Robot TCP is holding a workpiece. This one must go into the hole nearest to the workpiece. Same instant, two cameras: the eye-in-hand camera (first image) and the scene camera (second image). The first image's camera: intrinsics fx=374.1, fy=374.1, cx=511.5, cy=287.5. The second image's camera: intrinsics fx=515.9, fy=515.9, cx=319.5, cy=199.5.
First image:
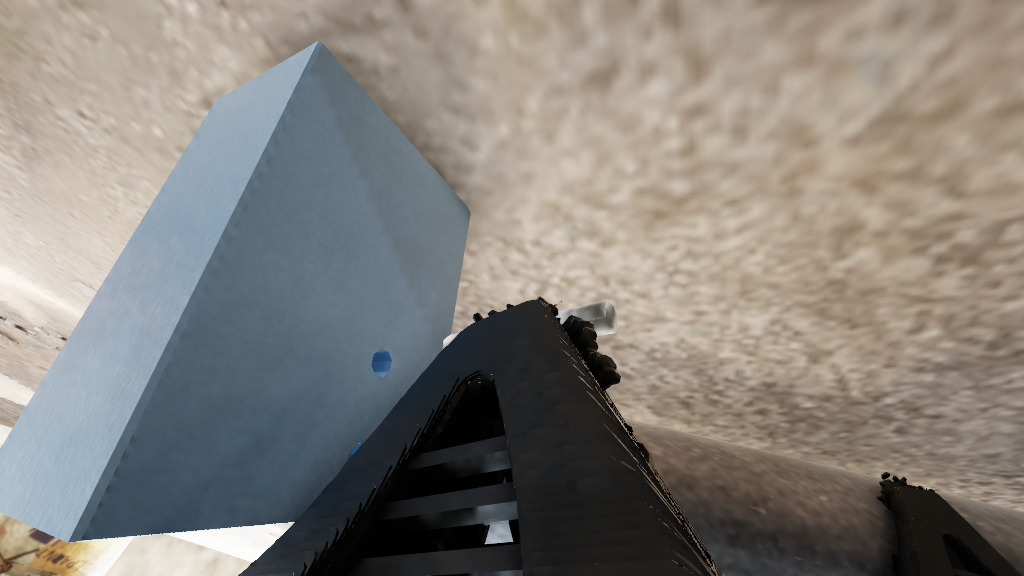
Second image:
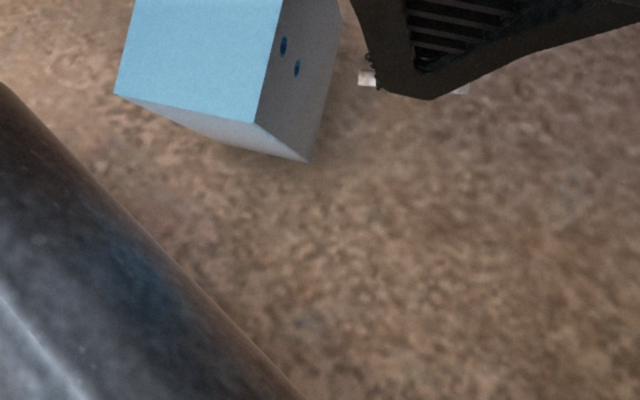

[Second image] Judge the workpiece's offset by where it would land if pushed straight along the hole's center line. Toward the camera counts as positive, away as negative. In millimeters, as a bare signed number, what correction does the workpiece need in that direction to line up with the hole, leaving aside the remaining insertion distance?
2.1
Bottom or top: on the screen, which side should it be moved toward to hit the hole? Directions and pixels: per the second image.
bottom
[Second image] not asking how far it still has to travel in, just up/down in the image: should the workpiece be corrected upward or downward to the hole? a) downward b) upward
a
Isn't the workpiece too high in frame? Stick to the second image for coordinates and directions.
Yes
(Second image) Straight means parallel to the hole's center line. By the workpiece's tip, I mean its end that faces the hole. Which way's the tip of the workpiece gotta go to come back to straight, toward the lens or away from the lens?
Away
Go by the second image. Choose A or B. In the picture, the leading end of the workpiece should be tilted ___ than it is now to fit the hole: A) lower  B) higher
B
